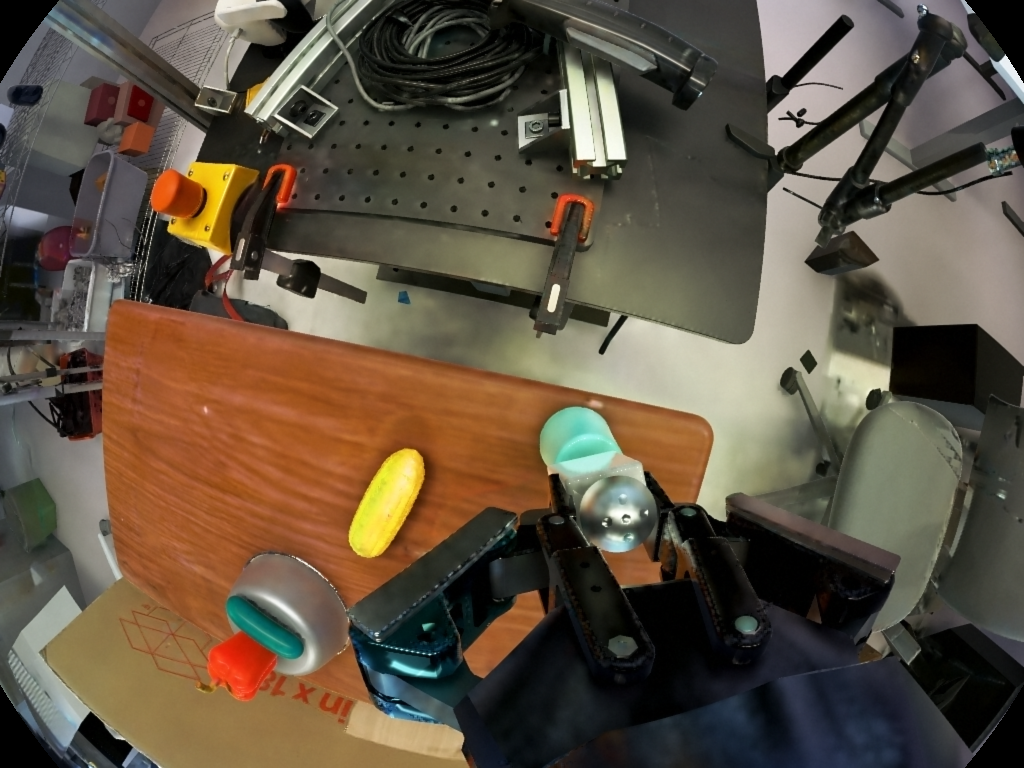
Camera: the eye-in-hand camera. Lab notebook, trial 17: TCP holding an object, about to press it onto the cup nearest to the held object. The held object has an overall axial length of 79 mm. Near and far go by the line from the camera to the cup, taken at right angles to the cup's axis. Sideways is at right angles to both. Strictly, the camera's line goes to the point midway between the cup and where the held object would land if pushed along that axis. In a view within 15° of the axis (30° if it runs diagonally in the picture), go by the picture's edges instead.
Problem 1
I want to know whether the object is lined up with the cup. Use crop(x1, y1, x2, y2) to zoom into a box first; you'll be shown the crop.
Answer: crop(450, 410, 720, 680)
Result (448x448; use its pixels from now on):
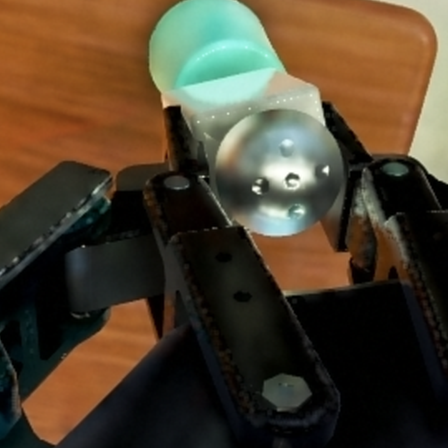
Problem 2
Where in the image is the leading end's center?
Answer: (228, 135)
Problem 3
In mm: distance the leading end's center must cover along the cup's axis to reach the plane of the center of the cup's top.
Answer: 15.6 mm
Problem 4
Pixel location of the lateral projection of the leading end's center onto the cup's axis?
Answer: (241, 114)
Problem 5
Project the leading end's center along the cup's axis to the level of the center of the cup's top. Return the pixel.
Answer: (221, 119)
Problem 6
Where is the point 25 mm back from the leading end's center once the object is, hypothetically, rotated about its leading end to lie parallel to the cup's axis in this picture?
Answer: (242, 166)
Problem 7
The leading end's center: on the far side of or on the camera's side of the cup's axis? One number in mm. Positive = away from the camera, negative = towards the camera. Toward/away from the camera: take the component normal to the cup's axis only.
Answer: 4.5
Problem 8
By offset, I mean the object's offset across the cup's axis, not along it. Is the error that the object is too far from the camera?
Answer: Yes
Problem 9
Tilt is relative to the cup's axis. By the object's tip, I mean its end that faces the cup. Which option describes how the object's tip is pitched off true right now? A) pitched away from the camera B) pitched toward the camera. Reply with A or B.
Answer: A
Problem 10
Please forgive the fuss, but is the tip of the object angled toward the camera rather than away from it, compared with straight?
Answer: No
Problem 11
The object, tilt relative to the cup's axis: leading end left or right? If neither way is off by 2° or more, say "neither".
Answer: Left
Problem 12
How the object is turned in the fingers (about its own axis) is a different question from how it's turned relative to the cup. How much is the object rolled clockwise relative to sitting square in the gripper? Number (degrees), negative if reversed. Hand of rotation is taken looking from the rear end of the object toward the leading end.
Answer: -11
